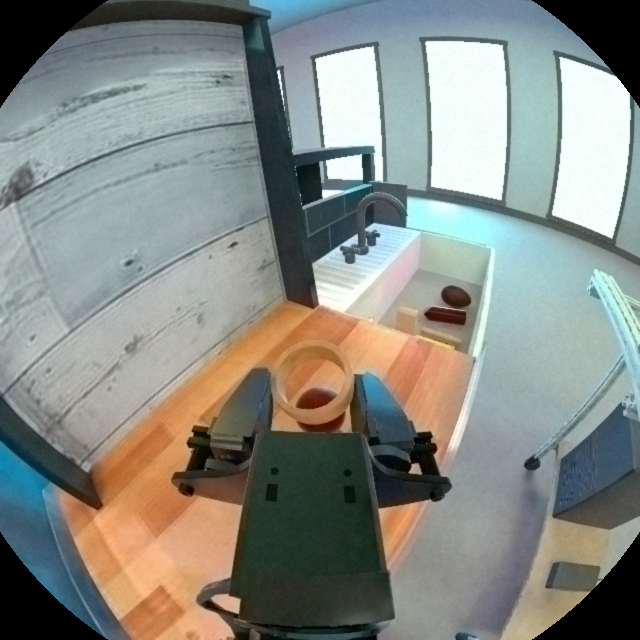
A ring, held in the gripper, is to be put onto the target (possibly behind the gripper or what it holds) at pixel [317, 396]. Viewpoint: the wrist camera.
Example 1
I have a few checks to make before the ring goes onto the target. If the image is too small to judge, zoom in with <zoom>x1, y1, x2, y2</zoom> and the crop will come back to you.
<zoom>250, 320, 370, 440</zoom>
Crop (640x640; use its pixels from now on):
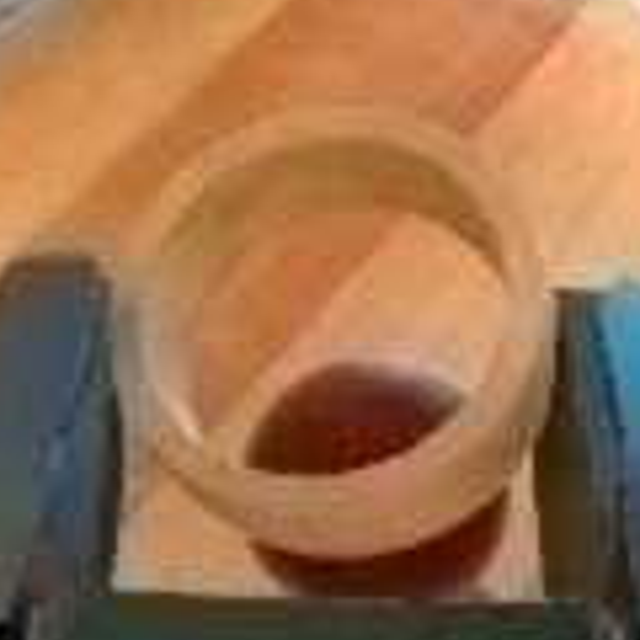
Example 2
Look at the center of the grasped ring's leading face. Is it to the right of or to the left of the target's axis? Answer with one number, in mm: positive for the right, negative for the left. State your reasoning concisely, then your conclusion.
Lower end at (352, 360), target at (359, 410)
Gap along the axis ≈ 9.8 mm
Pushed straight on, it lands at (362, 415)
Its miss has a component of 1.8 px to the right
Scale that way ≈ 9.59 px/mm
Offset = 1.8 / 9.59 = 0.2 mm
=> 0.2
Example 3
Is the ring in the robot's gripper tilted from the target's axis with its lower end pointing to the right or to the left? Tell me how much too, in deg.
right, 7°
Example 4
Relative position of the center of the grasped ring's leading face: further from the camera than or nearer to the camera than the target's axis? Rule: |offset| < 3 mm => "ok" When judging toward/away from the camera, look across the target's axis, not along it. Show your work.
Lower end at (352, 360), target at (359, 410)
Gap along the axis ≈ 9.8 mm
Pushed straight on, it lands at (362, 415)
Its miss has a component of 5.7 px nearer to the camera
Scale that way ≈ 7.71 px/mm
Offset = 5.7 / 7.71 = 0.7 mm
=> ok
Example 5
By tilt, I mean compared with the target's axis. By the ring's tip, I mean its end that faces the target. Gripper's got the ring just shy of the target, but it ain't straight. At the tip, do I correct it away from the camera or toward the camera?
Toward
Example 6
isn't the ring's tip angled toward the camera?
no
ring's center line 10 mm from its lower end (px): (331, 320)
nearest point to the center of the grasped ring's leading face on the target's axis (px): (349, 354)
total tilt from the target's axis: 16°
